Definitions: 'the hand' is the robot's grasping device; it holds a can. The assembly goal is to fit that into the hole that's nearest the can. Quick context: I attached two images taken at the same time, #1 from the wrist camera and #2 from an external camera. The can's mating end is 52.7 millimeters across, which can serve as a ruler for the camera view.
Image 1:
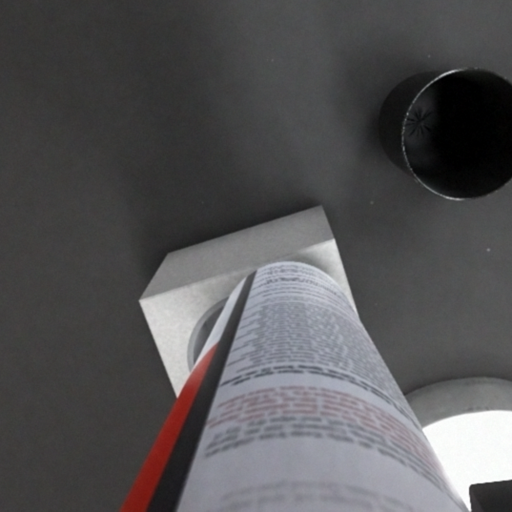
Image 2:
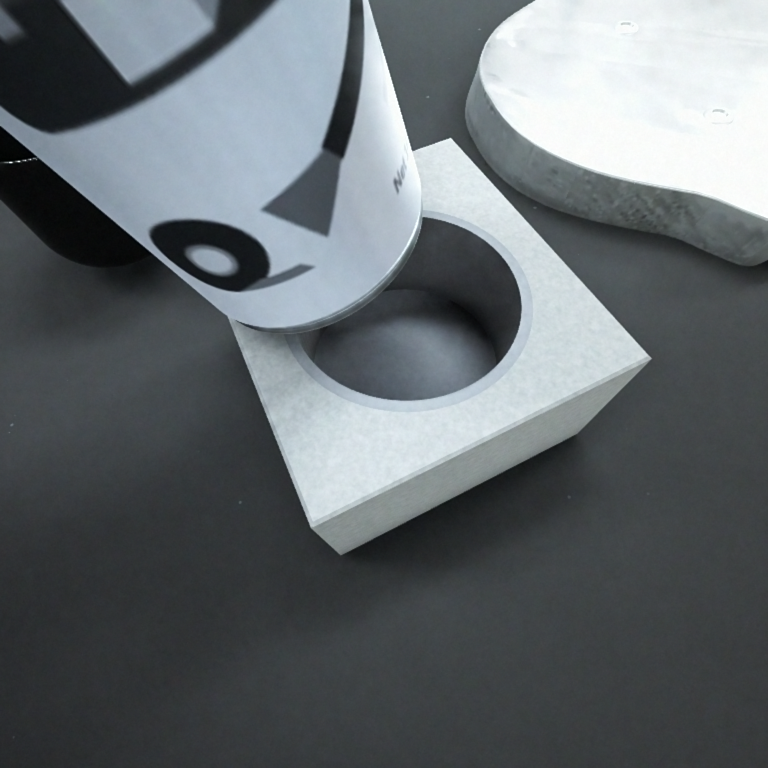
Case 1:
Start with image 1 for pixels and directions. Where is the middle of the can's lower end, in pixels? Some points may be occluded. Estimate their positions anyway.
(287, 327)
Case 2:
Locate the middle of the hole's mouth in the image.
(256, 355)
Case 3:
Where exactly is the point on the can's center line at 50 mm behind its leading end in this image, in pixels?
(289, 392)
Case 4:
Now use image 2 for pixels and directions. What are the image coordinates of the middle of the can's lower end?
(311, 234)
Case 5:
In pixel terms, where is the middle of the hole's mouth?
(405, 297)
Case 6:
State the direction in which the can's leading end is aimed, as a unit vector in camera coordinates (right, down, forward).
[0.30, 0.38, 0.88]
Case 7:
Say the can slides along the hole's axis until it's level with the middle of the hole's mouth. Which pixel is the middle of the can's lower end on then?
(319, 266)
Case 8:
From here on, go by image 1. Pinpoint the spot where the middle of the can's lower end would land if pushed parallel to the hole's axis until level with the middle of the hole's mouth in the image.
(287, 312)
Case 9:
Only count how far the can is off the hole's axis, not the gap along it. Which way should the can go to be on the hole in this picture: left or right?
left
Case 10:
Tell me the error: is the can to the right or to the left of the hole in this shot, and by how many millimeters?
To the right, 12.9 millimeters
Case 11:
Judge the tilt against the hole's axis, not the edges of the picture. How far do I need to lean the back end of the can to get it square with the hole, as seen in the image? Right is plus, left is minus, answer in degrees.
2°
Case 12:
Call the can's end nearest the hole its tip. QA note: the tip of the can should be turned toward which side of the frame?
Left
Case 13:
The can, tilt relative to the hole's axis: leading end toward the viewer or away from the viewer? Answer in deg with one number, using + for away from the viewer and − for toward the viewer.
16
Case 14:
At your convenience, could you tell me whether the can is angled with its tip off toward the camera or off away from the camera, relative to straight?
Away
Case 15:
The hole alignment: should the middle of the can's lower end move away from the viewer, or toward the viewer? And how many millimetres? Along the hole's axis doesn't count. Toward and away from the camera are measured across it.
Away, 19.5 mm
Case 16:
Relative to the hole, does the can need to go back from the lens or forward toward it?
Back from the lens, 19.5 mm.
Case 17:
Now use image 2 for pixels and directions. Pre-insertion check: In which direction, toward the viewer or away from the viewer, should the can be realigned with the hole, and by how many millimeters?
Toward the viewer, 12.5 mm
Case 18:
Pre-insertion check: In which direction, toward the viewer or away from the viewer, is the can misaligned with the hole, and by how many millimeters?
Away from the viewer, 12.5 mm
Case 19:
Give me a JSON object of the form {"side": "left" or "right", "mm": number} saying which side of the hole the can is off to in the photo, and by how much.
{"side": "left", "mm": 19.7}
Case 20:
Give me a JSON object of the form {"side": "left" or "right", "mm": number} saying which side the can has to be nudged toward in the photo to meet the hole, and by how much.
{"side": "right", "mm": 19.7}
